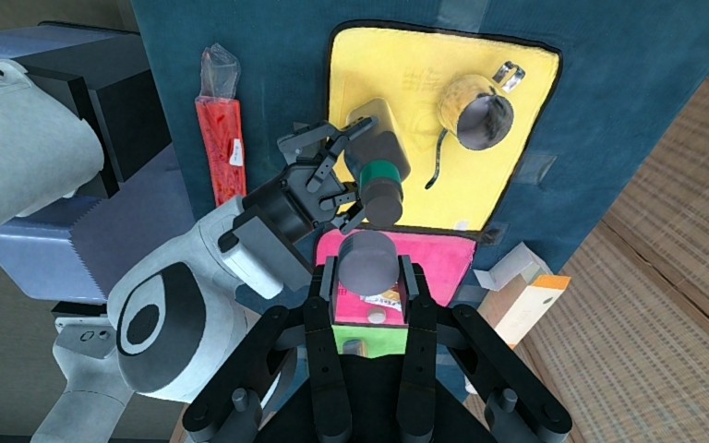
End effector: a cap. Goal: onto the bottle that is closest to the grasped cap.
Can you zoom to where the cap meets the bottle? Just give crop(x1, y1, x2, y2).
crop(260, 130, 440, 310)
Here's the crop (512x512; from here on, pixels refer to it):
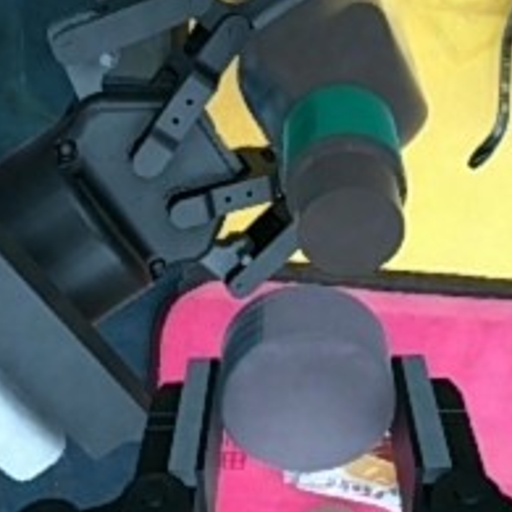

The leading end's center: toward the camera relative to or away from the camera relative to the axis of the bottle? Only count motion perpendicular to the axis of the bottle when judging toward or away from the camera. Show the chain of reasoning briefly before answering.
Leading end at (304, 353), bottle at (350, 233)
Gap along the axis ≈ 54.6 mm
Pushed straight on, it lands at (296, 219)
Its miss has a component of 19.9 px toward the camera
Scale that way ≈ 2.82 px/mm
Offset = 19.9 / 2.82 = 7.1 mm
Answer: Toward

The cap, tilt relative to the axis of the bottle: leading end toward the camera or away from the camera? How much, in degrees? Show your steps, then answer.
If it were straight, the cap would be seen about 44° from end-on
It's seen about 37° from end-on
Its back end leans 44 - 37 = 7° toward the camera, so its leading end points away from the camera
Answer: Away, 7°

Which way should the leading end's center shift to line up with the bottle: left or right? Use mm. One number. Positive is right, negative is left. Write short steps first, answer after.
Leading end at (304, 353), bottle at (350, 233)
Gap along the axis ≈ 54.6 mm
Pushed straight on, it lands at (296, 219)
Its miss has a component of 52.3 px left
Scale that way ≈ 3.49 px/mm
Offset = 52.3 / 3.49 = 15.0 mm
Answer: 15.0

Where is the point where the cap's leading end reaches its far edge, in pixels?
(312, 417)

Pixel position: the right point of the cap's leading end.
(388, 346)

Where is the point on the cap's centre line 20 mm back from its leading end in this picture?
(306, 410)

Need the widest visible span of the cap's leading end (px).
168 px

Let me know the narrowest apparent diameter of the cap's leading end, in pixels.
134 px

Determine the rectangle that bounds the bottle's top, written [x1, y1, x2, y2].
[296, 187, 405, 276]

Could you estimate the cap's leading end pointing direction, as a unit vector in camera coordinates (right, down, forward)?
[0.01, -0.51, 0.86]
